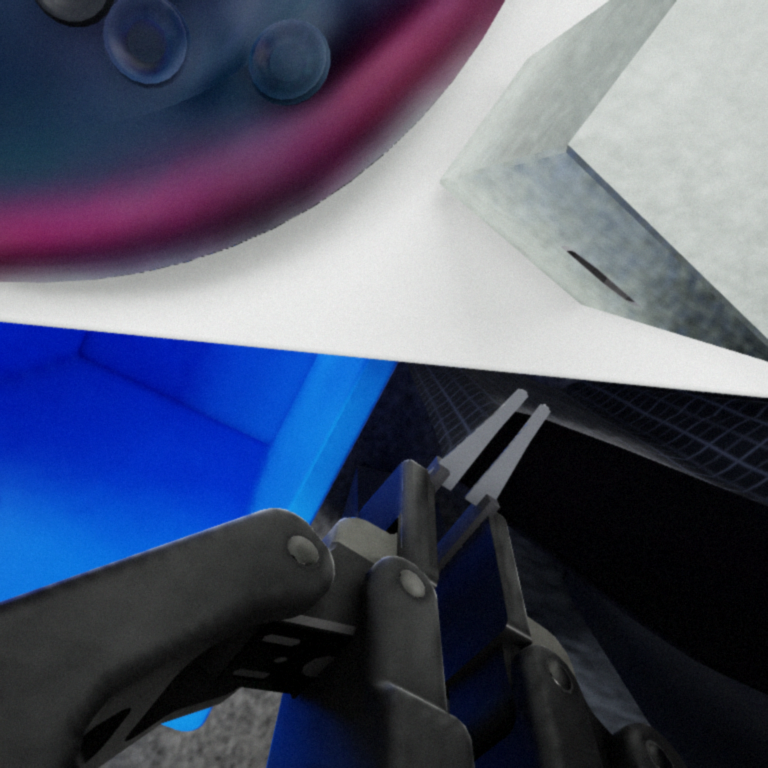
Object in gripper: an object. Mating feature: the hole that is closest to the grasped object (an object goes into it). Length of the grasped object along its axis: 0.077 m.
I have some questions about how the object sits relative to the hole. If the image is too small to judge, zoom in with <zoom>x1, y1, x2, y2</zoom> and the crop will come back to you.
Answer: <zoom>330, 110, 760, 540</zoom>
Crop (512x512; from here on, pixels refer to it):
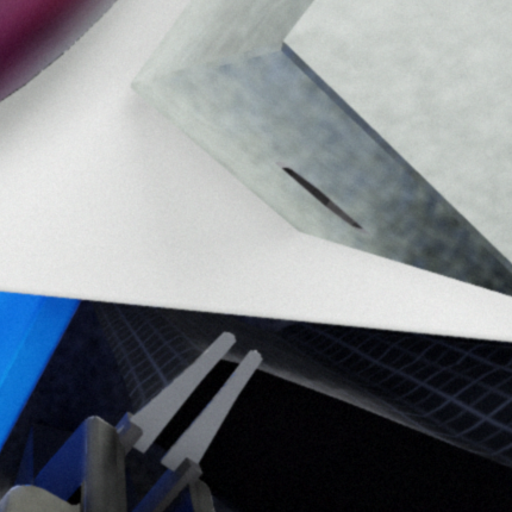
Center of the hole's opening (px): (322, 198)
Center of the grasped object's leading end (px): (245, 343)
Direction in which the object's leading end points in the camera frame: [0.58, -0.79, -0.21]
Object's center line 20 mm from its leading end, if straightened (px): (176, 427)
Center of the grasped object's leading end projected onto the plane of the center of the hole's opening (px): (346, 218)
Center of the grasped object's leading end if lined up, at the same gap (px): (220, 324)
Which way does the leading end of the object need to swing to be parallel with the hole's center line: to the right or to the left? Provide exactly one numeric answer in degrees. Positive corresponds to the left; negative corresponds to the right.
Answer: 0
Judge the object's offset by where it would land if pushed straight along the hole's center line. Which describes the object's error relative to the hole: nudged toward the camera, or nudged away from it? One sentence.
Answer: It's nudged away from the camera.
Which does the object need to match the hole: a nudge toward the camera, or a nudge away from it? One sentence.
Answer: It needs a nudge toward the camera.
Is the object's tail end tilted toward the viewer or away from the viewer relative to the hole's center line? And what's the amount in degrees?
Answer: 4 deg away
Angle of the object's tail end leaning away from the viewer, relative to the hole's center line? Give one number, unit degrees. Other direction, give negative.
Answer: 4
